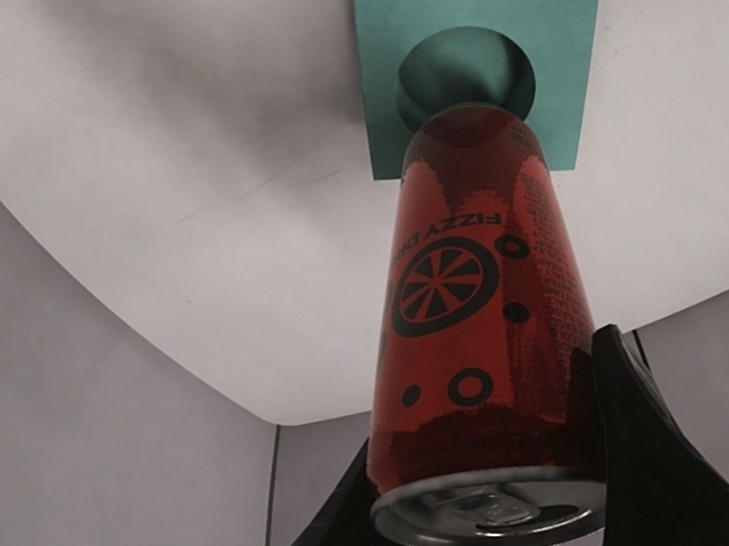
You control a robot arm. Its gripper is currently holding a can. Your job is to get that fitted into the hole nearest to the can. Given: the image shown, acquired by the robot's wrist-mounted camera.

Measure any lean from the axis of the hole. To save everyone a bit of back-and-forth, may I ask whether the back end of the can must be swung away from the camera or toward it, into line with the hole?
Away
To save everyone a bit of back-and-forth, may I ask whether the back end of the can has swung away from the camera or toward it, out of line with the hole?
Toward
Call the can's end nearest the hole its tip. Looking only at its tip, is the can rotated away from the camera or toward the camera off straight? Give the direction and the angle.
Away from the camera, 5°
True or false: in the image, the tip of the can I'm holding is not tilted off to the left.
True
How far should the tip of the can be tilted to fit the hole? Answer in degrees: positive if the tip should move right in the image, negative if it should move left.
-3°
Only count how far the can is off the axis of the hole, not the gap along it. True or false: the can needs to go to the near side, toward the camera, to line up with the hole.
True
